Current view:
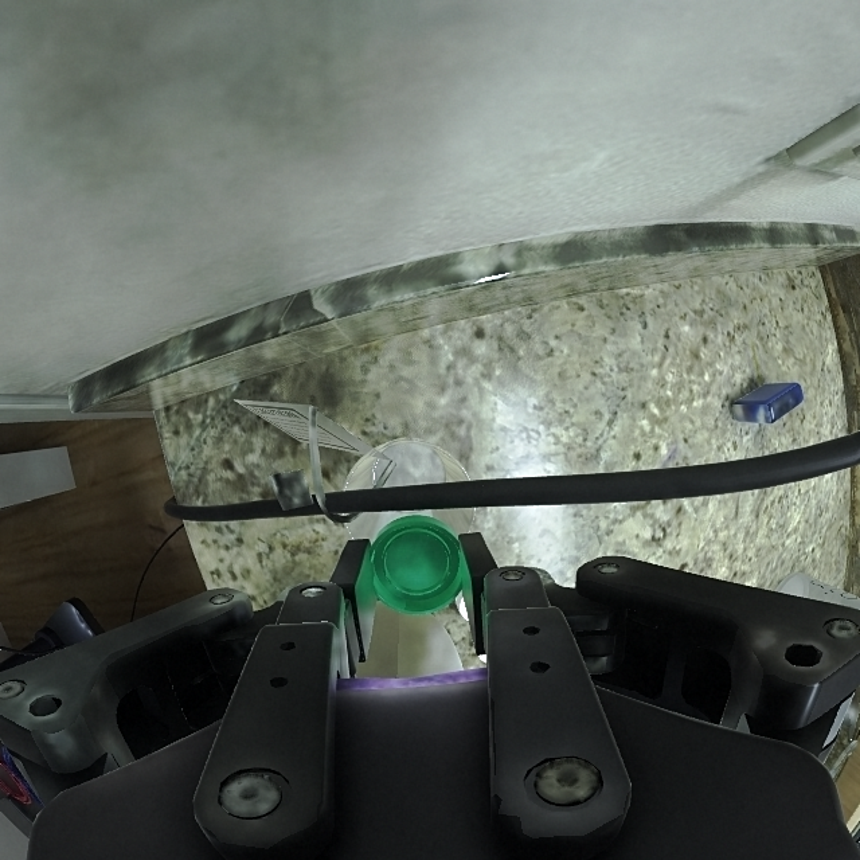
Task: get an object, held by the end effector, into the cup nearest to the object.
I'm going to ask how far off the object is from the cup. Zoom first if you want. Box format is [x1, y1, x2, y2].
[250, 410, 550, 710]
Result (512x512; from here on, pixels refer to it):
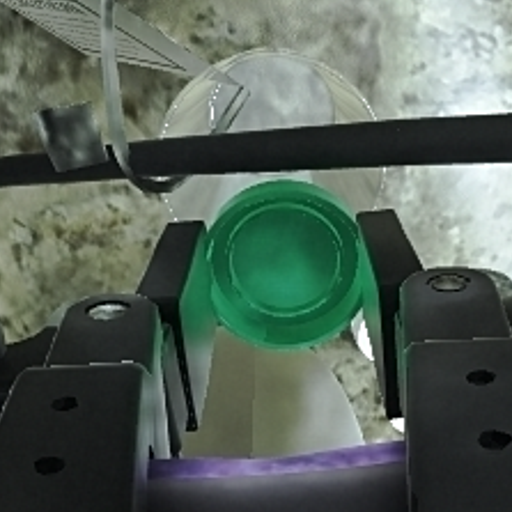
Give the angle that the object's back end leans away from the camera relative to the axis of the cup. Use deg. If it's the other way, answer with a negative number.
-2
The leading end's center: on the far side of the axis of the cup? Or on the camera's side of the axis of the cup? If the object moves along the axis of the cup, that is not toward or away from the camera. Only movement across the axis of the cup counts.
Far side
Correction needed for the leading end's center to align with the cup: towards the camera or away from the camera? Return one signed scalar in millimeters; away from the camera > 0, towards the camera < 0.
-9.5
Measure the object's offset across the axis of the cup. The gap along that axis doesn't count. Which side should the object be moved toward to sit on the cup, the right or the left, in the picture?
left
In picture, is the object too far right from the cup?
Yes
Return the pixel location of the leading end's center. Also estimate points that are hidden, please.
(284, 256)
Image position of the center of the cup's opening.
(271, 167)
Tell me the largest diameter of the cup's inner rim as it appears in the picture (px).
220 px
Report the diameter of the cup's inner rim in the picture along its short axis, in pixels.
212 px
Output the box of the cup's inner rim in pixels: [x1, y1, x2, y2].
[161, 56, 380, 269]
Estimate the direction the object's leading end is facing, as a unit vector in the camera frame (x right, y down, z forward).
[-0.03, -0.02, 1.00]
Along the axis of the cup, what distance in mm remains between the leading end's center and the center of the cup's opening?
Can't tell exactly when looking along the axis: probably 18 to 36 mm. A look from the side would help.
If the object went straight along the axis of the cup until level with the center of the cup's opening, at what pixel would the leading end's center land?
(282, 207)
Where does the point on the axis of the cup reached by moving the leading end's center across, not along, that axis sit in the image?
(270, 208)
